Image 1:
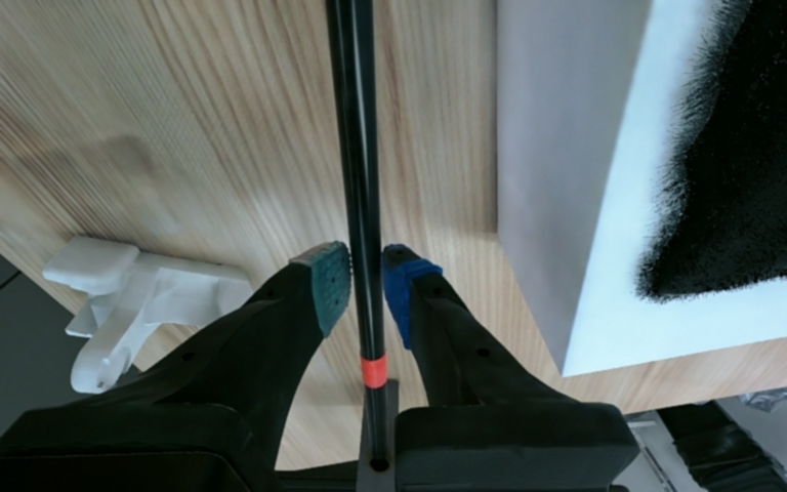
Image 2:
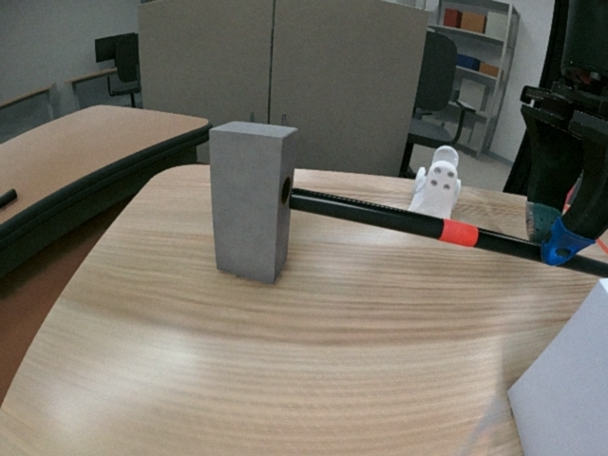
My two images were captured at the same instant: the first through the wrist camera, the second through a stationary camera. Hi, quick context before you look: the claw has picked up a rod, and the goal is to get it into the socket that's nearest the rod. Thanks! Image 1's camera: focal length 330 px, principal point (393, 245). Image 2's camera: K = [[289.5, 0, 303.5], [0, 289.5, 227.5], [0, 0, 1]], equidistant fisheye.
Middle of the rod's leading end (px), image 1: (379, 450)
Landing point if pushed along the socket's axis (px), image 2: (285, 197)
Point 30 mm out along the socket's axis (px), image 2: (344, 202)
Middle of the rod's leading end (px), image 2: (290, 197)
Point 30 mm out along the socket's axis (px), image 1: (382, 437)
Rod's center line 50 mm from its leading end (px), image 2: (386, 217)
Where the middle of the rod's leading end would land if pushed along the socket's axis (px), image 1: (379, 452)
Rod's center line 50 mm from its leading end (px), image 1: (377, 408)
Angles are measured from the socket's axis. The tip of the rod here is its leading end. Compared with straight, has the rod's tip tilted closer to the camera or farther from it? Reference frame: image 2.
Closer to the camera.
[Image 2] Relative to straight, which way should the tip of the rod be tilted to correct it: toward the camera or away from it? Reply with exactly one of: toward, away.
away
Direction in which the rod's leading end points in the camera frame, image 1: [0.01, 0.82, 0.57]
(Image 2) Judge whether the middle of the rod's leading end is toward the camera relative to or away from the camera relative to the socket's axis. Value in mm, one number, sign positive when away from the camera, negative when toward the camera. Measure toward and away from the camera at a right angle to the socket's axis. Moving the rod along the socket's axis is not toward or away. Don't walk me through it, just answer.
+2.0
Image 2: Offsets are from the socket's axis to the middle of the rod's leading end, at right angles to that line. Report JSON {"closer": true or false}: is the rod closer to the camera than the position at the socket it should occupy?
{"closer": false}
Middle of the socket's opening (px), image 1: (380, 458)
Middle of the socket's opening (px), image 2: (286, 190)
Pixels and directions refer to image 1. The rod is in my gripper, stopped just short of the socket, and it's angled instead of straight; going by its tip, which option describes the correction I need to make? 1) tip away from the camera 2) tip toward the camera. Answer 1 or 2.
1
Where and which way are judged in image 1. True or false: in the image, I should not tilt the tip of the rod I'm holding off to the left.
False
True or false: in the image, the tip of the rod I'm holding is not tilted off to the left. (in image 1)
True
